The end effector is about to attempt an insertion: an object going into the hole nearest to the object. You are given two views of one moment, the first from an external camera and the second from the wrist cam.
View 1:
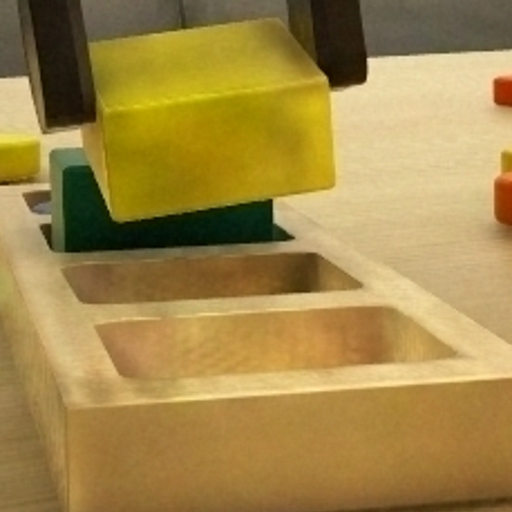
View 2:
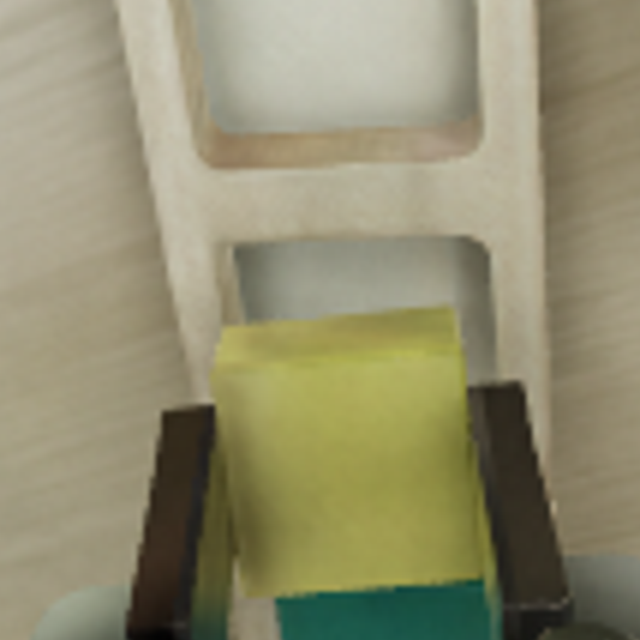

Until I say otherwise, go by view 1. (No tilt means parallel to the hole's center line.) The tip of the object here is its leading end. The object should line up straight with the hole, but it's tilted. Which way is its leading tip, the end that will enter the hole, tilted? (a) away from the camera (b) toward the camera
a

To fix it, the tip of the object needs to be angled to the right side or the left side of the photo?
It needs to be angled to the left side.
